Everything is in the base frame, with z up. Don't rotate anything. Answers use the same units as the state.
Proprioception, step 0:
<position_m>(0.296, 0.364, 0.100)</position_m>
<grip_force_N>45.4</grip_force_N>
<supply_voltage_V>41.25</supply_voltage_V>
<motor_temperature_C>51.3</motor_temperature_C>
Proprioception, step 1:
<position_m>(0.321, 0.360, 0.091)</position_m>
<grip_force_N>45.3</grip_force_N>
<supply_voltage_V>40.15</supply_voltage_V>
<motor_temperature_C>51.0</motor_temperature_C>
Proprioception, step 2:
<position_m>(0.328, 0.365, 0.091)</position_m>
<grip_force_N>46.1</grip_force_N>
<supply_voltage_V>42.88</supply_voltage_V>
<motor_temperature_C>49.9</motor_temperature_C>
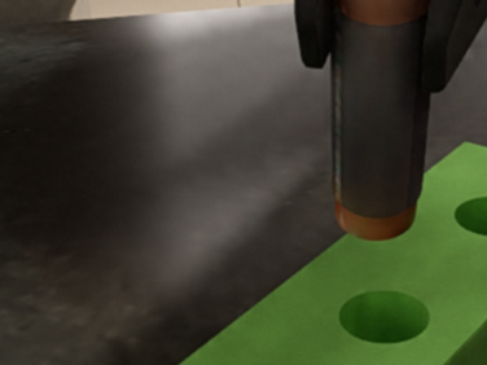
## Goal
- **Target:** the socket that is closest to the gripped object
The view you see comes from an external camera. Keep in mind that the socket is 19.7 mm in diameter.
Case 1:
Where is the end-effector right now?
(0.328, 0.365, 0.091)
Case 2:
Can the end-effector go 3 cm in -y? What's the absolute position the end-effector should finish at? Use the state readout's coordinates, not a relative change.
(0.328, 0.335, 0.091)
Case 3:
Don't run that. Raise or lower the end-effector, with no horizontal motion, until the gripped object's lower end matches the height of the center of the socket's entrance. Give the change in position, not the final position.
(0.000, 0.000, -0.025)
